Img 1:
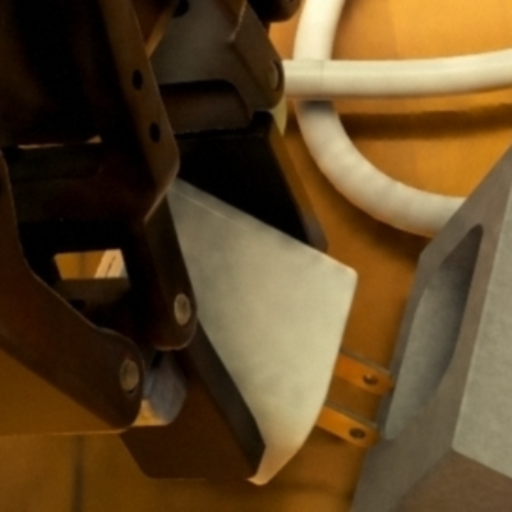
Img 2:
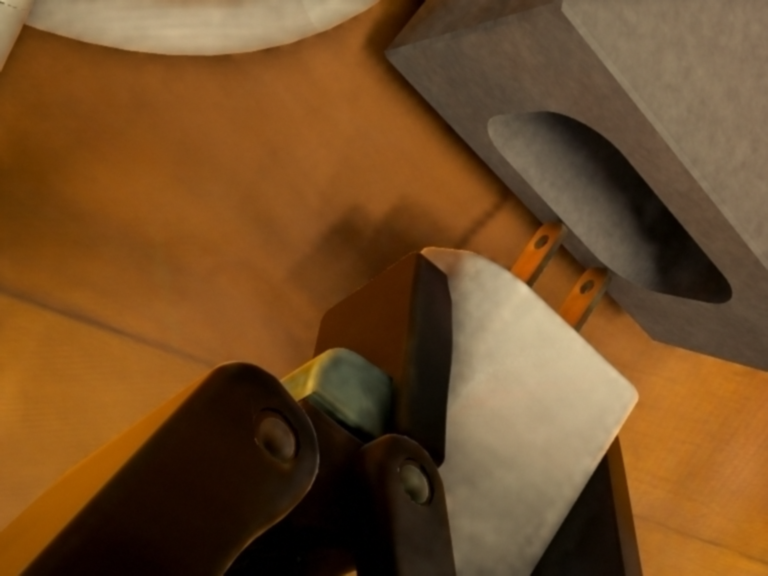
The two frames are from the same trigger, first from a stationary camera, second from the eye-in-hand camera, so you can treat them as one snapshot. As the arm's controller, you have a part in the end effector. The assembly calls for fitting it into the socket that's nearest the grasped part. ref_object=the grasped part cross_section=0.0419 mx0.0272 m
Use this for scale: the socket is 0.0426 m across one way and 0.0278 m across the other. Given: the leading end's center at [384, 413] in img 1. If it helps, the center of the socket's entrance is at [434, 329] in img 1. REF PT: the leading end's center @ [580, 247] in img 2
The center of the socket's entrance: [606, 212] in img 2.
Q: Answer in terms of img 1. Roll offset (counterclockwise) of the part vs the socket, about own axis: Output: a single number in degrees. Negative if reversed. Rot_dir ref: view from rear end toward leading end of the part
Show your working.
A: Across its leading end, its midline runs from [377, 443] to [391, 383]
Matched to the socket, that would run from [377, 444] to [392, 383]
So it's rolled about 1° counterclockwise
Answer: 1
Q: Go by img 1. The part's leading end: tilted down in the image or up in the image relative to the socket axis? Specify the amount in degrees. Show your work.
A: Leading end at [384, 413]
50 mm back along its center line: [144, 293]
If it were straight, that would be at [141, 296]
The difference has a component of 4.1 px up in the image
At about 5.64 px/mm, that's 4.1 / 5.64 = 0.7 mm
Its rear end leans asin(0.7 / 50) = 1° that way, so its leading end points down in the image
Answer: down, 1°
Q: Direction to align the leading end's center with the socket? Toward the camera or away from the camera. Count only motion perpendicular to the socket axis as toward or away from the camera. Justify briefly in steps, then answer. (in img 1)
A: Img 1: leading end at [384, 413], socket at [434, 329]
Img 2: leading end at [580, 247], socket at [606, 212]
Let g be the gap along the axis, d the offset away from img 1's camera, and s the offset downward in img 1
s ≈ 17.9 mm
In img 1 it looks 1.4 mm out along the axis: 0.97 g + 0.24 d - 0.01 s = 1.4
In img 2 it looks -0.1 mm across the axis (right is positive): -0.96 d + 0.28 s = -0.1
Solving: g = 0.3 mm, d = 5.3 mm
Answer: toward
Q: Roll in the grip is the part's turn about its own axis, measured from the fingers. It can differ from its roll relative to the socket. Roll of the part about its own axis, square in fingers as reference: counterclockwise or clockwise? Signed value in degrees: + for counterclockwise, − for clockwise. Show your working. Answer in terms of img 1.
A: Across its leading end, its midline runs from [377, 443] to [391, 383]
Square in the fingers, that would run from [376, 444] to [392, 383]
So it's rolled about 2° counterclockwise
Answer: 2
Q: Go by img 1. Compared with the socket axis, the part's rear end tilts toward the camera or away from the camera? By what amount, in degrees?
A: toward, 3°
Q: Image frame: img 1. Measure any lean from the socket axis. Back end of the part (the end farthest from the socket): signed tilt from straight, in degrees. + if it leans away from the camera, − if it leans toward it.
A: -3°
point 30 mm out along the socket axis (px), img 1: [290, 257]
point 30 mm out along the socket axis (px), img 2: [490, 373]
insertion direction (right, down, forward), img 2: [0.60, -0.78, 0.16]
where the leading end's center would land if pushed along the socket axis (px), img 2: [581, 246]
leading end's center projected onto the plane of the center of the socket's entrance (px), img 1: [385, 413]
